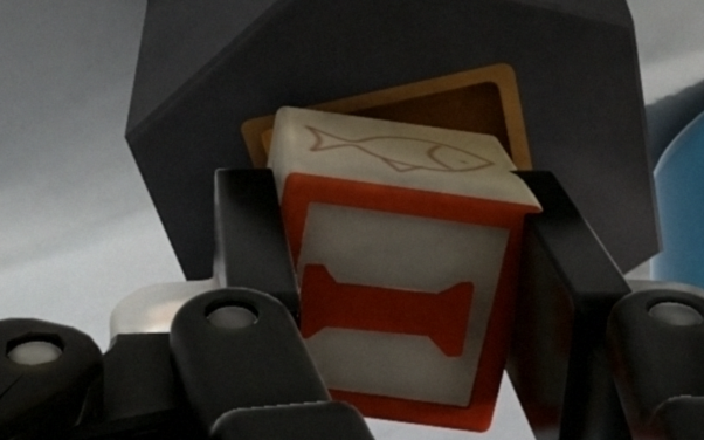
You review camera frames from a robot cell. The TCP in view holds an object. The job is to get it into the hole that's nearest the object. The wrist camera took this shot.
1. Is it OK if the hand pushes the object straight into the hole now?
Not yet. Tilt the object's back end 5° to the left and 20° away from the viewer, pivoting on its leading end. Twist it 25° anticlockwise, as seen from its back end. Shift the object 0.5 cm to the right and 0.4 cm away from the viewer. Then guide it straight in.
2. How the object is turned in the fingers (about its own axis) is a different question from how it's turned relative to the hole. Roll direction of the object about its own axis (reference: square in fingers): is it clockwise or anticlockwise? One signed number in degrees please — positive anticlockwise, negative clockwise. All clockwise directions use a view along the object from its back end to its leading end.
-7
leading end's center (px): (367, 222)
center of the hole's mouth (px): (400, 197)
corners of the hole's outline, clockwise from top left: (256, 132), (496, 79), (534, 258), (316, 300)
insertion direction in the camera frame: [0.05, -0.64, 0.76]
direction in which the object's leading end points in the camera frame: [0.01, -0.33, 0.94]
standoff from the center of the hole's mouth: 1.0 cm
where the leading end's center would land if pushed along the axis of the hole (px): (365, 179)
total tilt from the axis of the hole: 21°
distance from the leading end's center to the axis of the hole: 0.6 cm
